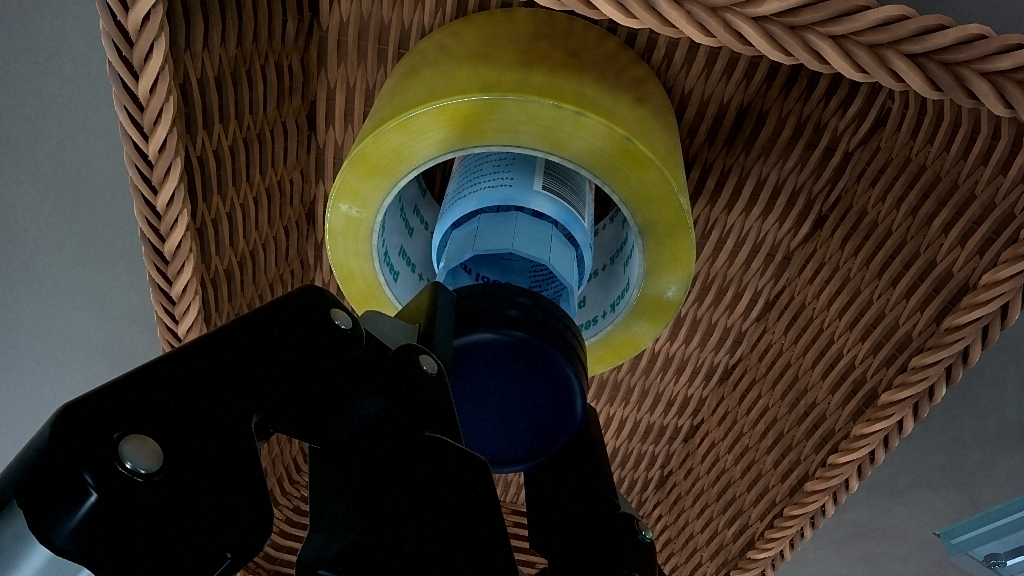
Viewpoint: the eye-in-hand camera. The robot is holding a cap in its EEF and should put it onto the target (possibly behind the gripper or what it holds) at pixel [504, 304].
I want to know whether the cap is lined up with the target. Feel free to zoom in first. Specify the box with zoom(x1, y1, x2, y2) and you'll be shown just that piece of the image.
zoom(350, 100, 680, 430)
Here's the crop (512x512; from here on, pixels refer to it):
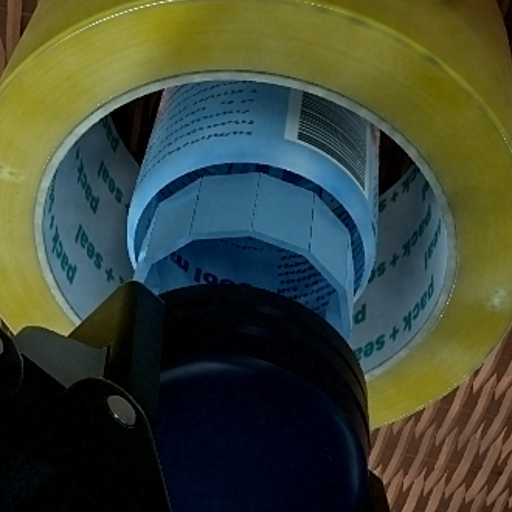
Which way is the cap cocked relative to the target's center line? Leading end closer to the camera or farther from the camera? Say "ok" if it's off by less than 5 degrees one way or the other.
farther
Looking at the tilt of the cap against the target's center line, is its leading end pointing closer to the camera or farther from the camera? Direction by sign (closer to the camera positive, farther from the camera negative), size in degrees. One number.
-9
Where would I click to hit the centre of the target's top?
[239, 317]
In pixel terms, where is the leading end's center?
[228, 398]
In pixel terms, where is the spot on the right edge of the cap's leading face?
[365, 419]
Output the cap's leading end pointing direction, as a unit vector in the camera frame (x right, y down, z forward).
[0.08, -0.54, 0.84]
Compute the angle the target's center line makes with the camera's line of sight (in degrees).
43 degrees
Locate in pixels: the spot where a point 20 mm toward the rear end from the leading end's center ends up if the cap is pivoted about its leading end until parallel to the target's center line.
[213, 496]
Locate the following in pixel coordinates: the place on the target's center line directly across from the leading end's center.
[226, 397]
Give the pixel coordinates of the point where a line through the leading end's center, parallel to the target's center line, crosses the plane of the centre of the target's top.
[240, 318]
